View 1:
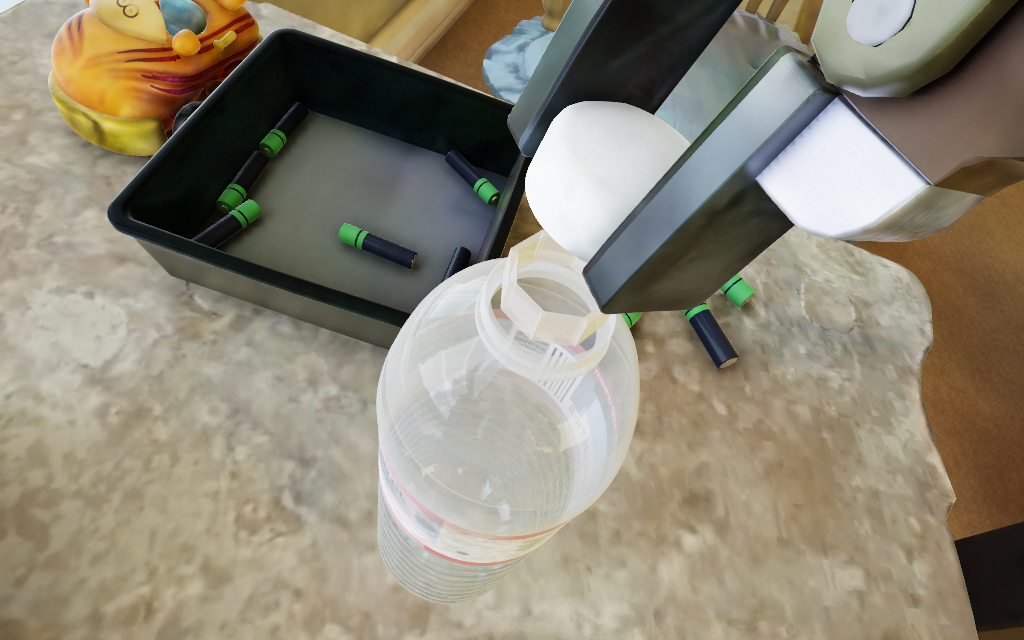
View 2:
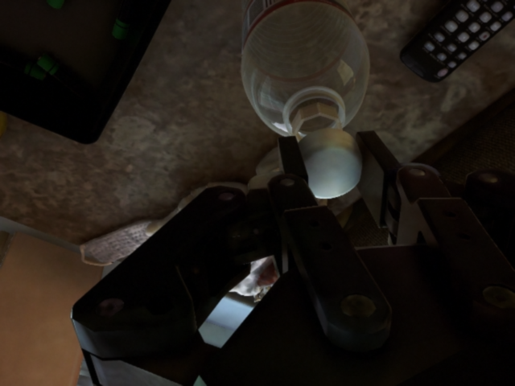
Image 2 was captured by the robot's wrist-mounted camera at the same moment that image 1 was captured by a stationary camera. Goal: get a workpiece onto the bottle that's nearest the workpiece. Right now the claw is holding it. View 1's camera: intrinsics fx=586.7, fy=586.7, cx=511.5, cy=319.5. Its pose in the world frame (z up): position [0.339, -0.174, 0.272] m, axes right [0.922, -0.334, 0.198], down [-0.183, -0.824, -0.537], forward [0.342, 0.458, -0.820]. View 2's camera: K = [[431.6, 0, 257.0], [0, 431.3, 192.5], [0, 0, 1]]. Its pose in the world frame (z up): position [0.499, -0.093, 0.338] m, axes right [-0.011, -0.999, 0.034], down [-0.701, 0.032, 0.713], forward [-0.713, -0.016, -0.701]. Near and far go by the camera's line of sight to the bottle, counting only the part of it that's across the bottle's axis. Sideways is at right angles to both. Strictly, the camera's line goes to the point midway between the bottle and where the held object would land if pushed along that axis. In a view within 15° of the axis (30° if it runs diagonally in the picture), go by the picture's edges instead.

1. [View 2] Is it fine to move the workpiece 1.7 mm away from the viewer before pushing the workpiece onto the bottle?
No. Tilt the workpiece's tail end 3° to the left and 7° away from the viewer, pivoting on its leading end. Then make that move, and push it straight on.
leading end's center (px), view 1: (604, 207)
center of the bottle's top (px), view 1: (563, 275)
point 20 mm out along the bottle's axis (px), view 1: (599, 196)
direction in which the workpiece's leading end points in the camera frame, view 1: [-0.32, 0.54, 0.78]
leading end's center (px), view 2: (325, 157)
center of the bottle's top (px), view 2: (318, 133)
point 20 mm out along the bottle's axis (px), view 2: (325, 165)
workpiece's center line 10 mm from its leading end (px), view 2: (329, 172)
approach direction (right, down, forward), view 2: [-0.03, -0.71, 0.70]
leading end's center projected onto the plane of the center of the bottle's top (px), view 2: (319, 130)
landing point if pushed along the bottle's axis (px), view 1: (573, 274)
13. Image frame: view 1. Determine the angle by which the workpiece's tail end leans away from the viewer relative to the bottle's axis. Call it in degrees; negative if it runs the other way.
4
